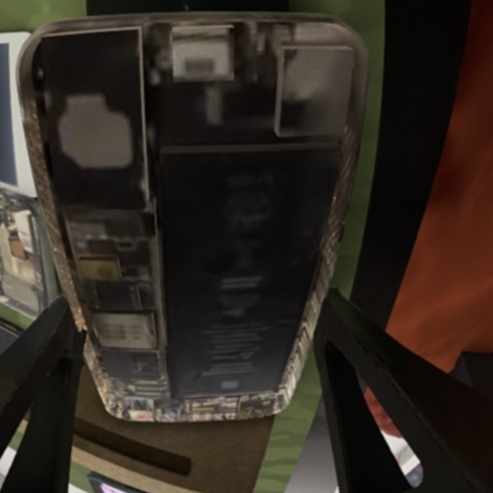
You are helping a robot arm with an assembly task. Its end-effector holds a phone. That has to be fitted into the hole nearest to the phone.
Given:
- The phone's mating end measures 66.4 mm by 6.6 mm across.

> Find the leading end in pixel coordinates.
(197, 415)
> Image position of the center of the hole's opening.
(104, 438)
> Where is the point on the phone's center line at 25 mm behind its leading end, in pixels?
(197, 386)
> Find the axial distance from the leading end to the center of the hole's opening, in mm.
2.2 mm
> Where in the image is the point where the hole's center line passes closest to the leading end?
(103, 435)
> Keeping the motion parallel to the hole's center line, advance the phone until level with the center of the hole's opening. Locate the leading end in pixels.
(198, 418)
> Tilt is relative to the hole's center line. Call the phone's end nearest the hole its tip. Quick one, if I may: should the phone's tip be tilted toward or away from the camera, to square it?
Toward
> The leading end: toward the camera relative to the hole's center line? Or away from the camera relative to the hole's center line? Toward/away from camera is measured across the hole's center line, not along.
Away
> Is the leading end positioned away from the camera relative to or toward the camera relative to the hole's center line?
Away
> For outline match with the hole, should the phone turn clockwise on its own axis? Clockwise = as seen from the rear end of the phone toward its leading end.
Yes
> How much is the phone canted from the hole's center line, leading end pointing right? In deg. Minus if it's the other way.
+1.8
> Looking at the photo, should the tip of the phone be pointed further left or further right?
It should be pointed further left.
